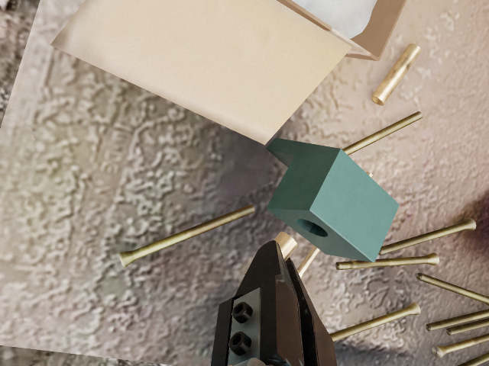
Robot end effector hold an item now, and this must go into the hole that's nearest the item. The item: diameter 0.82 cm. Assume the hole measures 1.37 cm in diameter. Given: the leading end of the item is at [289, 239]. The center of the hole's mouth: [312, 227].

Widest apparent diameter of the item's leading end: 23 px
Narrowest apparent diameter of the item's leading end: 6 px
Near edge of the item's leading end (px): [290, 236]
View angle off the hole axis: 73.0°
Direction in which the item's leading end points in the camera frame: [0.65, -0.69, 0.30]
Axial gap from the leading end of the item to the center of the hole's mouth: 11.2 mm
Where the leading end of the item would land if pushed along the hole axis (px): [302, 213]
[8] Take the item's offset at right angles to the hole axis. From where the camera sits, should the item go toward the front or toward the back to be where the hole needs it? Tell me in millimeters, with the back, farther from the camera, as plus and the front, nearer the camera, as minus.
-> +10.5 mm
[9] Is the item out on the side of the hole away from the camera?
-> No
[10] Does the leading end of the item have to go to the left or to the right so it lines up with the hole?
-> Right
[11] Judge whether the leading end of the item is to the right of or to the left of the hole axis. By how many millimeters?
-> 5.9 mm left
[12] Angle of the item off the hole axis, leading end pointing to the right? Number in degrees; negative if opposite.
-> 12.2
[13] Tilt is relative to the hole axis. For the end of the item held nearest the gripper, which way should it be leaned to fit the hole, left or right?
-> right
